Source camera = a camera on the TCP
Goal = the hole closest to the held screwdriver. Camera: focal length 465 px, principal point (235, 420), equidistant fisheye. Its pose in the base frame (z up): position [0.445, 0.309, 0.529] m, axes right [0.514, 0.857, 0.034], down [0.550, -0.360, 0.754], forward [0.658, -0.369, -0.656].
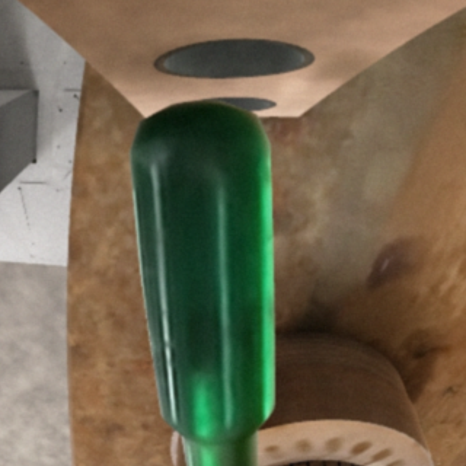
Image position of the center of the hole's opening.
(234, 61)
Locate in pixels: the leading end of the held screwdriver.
(197, 102)
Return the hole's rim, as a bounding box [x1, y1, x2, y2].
[164, 42, 304, 76]
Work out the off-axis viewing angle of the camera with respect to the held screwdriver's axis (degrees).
81°
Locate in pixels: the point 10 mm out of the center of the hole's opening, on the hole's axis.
(236, 112)
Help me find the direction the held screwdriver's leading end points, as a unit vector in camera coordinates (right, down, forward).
[-0.04, -0.87, -0.50]
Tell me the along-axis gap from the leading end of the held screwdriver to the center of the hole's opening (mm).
8.8 mm
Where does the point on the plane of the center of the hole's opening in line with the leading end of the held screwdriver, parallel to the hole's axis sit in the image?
(194, 55)
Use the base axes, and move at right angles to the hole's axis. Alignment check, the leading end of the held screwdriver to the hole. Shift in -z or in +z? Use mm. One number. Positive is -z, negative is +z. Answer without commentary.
5.3
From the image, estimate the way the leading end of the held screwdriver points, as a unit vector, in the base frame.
[-0.83, 0.46, -0.33]
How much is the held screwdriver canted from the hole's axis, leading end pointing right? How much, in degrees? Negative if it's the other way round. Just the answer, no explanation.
0
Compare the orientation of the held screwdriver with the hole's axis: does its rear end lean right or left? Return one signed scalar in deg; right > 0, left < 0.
0
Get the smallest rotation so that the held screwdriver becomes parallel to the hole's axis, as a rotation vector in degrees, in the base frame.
[0, -1, 0]
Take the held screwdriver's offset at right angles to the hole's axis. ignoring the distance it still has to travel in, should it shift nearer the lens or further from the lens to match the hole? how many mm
further from the lens, 5.5 mm
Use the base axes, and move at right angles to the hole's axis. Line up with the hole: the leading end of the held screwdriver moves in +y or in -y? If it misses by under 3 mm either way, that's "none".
+y
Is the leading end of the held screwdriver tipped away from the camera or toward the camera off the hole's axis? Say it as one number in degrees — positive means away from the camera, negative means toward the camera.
-1
